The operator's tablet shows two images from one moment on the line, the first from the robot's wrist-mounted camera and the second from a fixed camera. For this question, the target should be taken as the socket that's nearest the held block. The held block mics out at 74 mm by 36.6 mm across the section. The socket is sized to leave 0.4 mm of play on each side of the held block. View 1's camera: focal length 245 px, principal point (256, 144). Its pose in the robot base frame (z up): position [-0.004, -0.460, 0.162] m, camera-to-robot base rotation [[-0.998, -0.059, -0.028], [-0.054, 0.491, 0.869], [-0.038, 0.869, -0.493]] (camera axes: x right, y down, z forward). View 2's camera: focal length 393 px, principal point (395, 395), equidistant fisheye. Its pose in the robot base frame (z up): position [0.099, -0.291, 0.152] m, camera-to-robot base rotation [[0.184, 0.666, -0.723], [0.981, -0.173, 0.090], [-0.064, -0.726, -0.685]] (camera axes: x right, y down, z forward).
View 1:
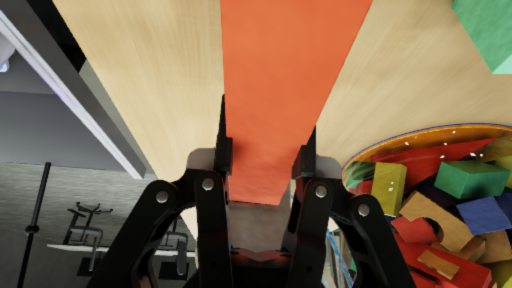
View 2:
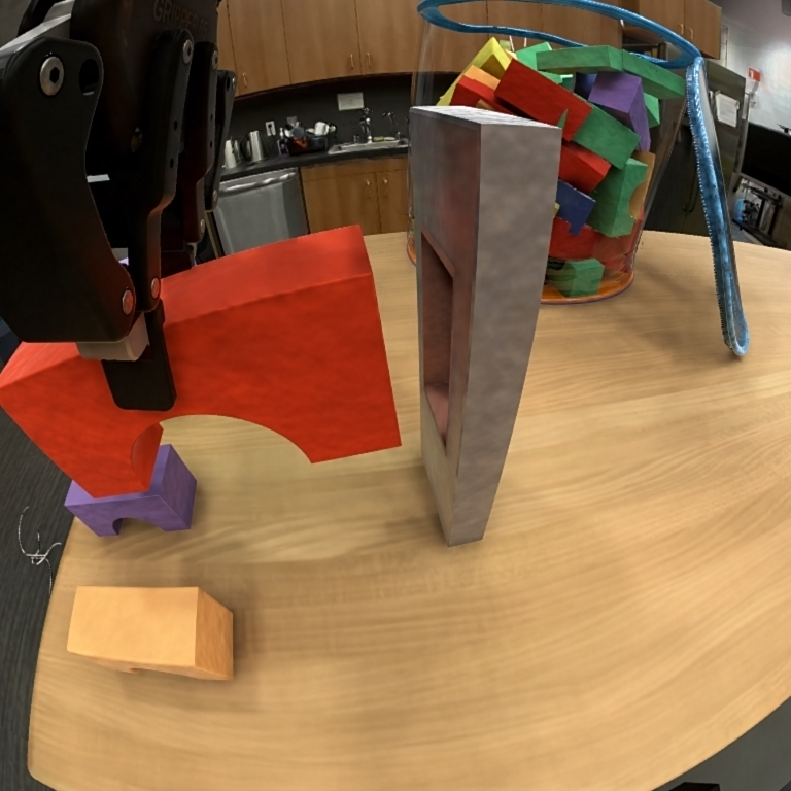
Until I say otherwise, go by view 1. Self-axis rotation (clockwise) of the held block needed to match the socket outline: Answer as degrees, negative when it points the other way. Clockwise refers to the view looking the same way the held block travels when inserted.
-1
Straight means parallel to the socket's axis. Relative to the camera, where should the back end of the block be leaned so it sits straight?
Toward the camera
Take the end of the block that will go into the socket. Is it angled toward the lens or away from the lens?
Toward the lens
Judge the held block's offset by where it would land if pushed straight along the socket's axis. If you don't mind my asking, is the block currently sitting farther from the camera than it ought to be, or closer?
closer
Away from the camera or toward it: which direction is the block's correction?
Away from the camera.
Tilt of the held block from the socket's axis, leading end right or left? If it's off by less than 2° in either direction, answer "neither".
neither
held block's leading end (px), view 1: (257, 158)
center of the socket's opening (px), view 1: (257, 162)
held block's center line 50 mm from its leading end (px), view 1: (264, 121)
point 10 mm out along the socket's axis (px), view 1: (258, 157)
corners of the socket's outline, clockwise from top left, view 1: (240, 125), (278, 129), (277, 205), (231, 201)
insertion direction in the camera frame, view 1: [-0.06, 0.49, 0.87]
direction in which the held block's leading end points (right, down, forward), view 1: [-0.08, 0.54, 0.84]
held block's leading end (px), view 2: (381, 341)
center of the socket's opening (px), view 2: (435, 346)
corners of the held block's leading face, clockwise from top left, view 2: (359, 223), (372, 272), (402, 446), (387, 381)
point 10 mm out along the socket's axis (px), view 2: (408, 350)
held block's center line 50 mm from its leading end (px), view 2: (244, 371)
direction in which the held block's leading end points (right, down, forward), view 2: [0.98, -0.20, 0.04]
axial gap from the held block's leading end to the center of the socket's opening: 19.1 mm
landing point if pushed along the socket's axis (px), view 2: (435, 333)
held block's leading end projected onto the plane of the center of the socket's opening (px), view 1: (256, 168)
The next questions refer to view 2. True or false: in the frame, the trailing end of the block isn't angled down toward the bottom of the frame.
False
